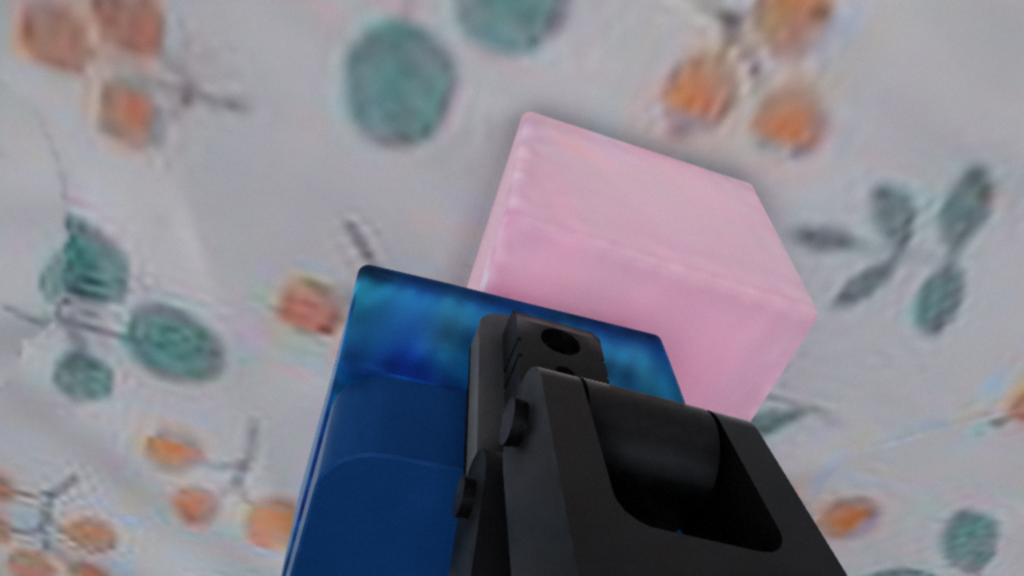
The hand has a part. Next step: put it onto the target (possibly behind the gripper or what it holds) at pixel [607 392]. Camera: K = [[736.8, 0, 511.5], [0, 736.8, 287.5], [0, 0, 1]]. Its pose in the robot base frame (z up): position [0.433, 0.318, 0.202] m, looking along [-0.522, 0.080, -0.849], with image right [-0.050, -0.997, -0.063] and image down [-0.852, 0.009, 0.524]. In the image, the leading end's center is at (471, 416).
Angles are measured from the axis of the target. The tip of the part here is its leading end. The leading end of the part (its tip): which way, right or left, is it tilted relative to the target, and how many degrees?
Left, 8°

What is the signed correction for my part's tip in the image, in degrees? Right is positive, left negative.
8°

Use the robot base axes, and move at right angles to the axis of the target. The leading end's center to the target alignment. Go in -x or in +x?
-x

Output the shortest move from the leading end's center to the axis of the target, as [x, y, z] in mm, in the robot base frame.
[-2.2, -30.1, 0.0]

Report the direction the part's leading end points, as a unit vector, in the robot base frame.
[0.00, 0.13, -0.99]

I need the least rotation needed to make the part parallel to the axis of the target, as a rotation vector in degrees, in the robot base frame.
[-8, 0, 0]

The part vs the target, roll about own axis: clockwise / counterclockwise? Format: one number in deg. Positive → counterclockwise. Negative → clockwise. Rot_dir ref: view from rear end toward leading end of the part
-1

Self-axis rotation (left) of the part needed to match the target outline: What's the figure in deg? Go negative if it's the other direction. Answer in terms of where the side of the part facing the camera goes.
+1

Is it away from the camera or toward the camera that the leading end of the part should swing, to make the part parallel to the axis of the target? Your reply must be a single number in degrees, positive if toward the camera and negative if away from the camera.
0

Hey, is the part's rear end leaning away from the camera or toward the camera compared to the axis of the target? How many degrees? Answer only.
0°
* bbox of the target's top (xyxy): [425, 216, 824, 527]
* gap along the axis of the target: 11.0 mm
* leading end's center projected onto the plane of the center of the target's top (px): (477, 384)
